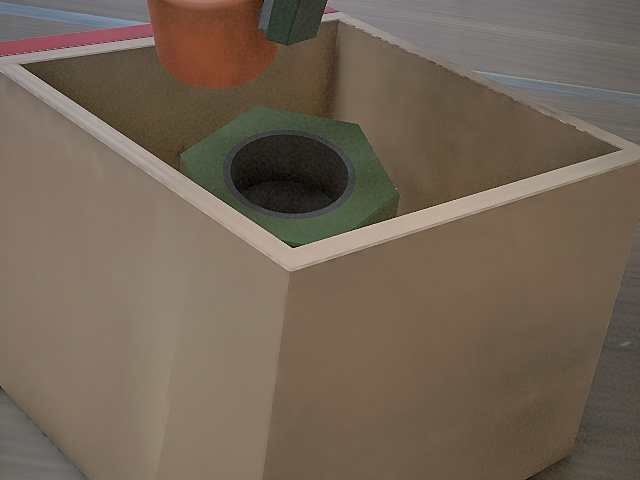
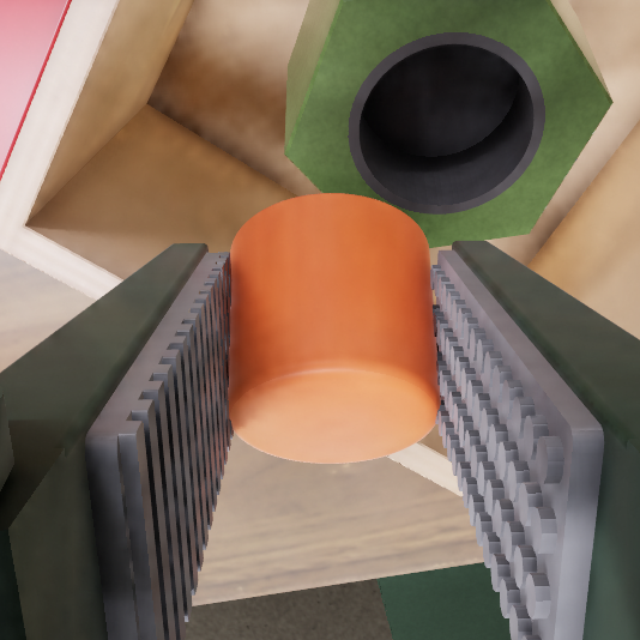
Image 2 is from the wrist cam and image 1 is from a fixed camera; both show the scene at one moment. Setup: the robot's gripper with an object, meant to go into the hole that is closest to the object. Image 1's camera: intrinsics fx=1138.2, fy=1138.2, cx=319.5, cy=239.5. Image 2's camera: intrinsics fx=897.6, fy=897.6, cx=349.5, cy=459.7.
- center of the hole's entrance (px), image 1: (289, 172)
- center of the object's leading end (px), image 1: (217, 39)
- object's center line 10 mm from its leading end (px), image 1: (214, 8)
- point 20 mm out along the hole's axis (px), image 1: (295, 106)
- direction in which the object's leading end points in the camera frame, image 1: [0.00, 0.50, 0.86]
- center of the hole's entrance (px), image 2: (446, 130)
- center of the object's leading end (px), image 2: (330, 259)
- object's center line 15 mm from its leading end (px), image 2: (332, 353)
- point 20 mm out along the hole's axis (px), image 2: (459, 203)
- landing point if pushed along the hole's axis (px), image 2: (327, 134)
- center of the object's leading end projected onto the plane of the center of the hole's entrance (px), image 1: (214, 151)

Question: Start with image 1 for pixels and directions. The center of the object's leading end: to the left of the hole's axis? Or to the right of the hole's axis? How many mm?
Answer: left, 18.1 mm

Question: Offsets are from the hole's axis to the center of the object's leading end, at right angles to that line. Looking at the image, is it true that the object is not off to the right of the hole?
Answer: Yes

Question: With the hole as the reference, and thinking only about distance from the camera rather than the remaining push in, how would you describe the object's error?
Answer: Further from the camera than the target

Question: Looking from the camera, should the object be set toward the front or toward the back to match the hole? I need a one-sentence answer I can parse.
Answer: It should be set toward the front.

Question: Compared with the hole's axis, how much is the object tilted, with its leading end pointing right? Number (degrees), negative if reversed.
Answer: 4.9

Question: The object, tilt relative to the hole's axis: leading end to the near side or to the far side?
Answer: far side

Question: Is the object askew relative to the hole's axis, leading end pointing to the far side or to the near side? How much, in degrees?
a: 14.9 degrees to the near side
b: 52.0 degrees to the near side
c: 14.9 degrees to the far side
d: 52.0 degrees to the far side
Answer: c

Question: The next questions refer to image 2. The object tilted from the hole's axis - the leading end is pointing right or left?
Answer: right

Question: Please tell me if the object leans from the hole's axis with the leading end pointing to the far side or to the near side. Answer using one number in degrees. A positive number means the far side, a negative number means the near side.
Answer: -15.6

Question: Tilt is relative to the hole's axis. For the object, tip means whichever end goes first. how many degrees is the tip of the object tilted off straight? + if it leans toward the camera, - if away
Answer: +15.6°
